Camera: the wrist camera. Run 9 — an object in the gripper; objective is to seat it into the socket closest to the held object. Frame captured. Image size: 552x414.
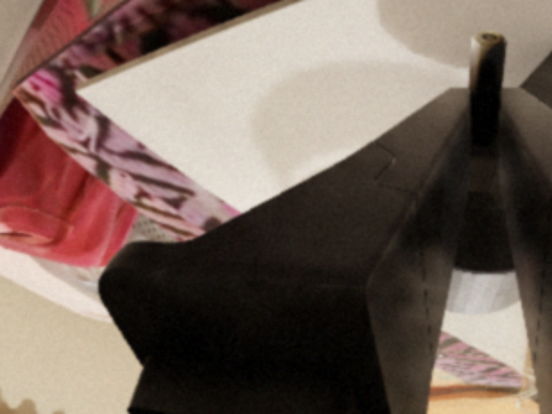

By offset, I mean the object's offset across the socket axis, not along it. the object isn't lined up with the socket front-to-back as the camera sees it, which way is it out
back, away from the camera

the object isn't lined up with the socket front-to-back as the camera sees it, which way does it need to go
forward, toward the camera

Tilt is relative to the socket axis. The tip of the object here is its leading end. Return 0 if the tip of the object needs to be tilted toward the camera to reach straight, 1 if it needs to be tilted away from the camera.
1

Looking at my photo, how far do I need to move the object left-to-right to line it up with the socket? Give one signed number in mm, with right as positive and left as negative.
+3 mm

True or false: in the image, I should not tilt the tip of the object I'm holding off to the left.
False
